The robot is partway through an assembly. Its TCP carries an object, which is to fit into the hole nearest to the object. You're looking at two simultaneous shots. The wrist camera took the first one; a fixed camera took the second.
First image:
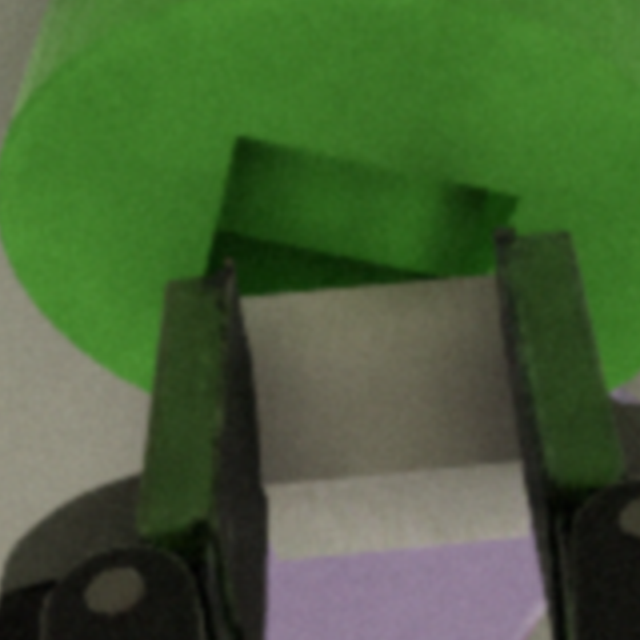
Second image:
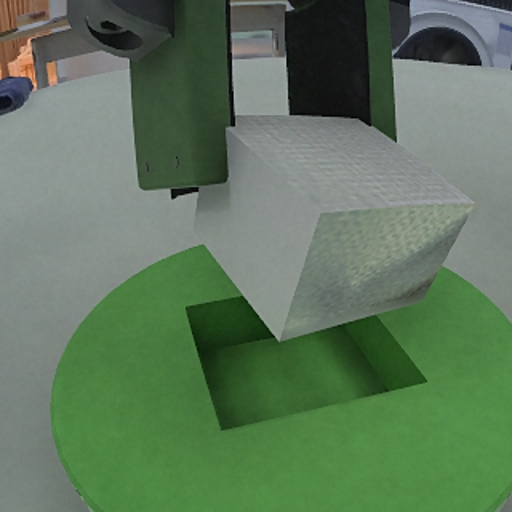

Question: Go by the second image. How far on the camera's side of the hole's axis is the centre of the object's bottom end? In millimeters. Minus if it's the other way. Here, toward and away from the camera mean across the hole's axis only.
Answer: -4.0

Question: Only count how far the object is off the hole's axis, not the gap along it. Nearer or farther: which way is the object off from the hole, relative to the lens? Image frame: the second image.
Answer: Farther

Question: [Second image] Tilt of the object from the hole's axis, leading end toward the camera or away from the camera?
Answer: away

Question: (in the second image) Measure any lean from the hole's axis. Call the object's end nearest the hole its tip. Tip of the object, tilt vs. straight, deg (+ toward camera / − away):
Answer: -7°

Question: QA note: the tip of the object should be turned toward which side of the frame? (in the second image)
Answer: Right

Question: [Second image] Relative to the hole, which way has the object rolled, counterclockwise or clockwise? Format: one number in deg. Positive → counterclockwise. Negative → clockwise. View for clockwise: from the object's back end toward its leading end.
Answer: 16

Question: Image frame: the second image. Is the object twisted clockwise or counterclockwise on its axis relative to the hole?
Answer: counterclockwise

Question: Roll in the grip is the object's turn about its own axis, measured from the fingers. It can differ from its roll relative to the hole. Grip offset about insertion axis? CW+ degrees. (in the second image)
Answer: +3°
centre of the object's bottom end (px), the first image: (377, 334)
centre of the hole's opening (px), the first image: (351, 252)
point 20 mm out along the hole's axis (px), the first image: (339, 394)
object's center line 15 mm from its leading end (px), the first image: (390, 464)
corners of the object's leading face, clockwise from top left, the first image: (238, 297), (510, 272), (499, 366), (258, 389)
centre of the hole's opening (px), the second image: (295, 340)
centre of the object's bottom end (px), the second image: (308, 263)
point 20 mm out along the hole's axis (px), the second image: (295, 238)
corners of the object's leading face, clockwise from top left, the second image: (193, 229), (333, 211), (421, 302), (272, 344)
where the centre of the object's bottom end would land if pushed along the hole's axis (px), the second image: (307, 326)
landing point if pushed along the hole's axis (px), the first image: (383, 242)

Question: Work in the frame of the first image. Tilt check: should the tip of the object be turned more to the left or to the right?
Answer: right
